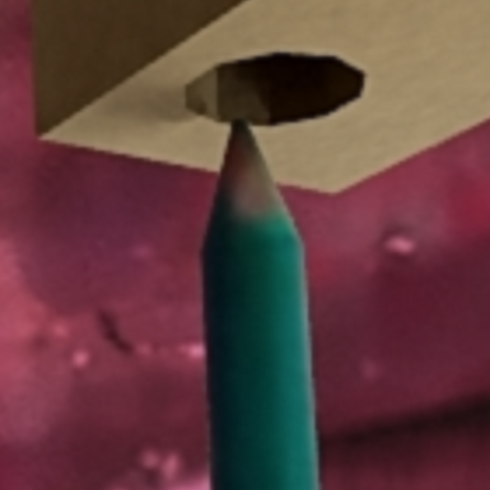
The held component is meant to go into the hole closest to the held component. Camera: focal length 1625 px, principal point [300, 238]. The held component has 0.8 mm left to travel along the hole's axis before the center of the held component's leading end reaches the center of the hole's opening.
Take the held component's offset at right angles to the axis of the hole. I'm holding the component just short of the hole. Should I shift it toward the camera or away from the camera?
I should shift it toward the camera.
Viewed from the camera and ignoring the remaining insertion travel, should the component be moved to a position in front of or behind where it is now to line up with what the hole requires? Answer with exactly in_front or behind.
in_front
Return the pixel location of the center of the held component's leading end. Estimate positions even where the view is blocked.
[240, 121]
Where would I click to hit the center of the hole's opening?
[274, 91]
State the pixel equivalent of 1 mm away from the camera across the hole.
5.9
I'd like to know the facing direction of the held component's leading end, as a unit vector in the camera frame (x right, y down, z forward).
[-0.06, -0.95, 0.31]
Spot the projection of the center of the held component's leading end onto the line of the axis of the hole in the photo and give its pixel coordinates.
[275, 102]
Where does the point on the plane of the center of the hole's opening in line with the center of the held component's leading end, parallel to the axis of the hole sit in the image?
[239, 110]
